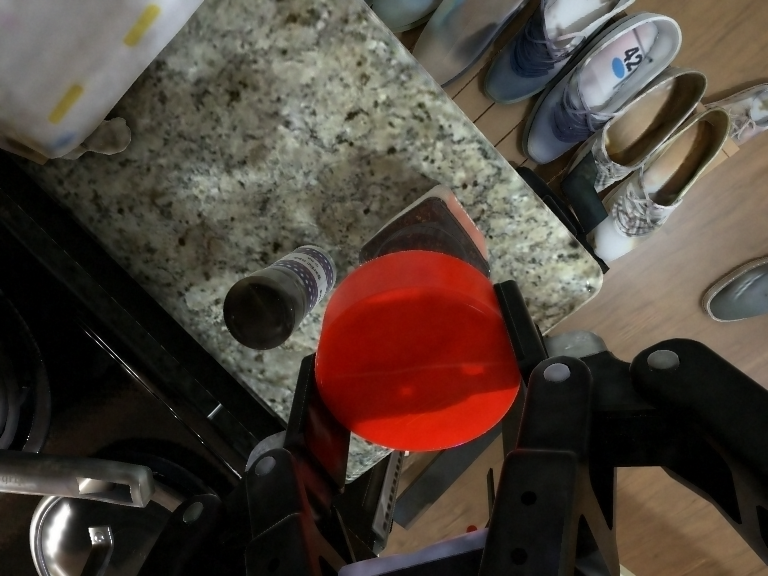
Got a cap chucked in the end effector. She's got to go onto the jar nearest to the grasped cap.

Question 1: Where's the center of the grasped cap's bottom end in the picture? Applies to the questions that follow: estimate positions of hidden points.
[414, 332]

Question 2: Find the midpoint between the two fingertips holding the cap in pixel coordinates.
[417, 335]

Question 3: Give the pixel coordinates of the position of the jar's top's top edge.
[418, 232]

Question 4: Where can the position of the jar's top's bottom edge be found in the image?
[416, 333]

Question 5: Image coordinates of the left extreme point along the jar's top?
[365, 282]

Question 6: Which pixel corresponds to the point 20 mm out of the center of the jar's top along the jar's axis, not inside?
[413, 296]

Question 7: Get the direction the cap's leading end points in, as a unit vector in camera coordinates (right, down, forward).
[0.03, -0.49, 0.87]

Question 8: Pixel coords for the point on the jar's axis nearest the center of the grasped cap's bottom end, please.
[388, 365]

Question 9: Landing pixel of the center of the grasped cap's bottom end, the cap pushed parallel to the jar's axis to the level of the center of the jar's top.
[434, 262]

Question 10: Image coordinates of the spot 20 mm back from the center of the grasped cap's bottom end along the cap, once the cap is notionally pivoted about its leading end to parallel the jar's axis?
[407, 359]

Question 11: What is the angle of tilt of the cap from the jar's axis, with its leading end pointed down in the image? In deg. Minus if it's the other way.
-13

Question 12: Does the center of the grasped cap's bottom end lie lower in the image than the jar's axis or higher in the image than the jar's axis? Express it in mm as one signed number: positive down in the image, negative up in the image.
-11

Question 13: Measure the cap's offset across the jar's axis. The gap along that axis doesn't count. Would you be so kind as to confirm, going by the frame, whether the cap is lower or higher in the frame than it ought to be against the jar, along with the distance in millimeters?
Higher, 11 mm

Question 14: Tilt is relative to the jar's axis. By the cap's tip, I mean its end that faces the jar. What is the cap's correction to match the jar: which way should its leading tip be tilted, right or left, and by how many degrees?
Right, 7 degrees

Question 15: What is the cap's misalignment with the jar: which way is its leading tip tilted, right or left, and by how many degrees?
Left, 7 degrees
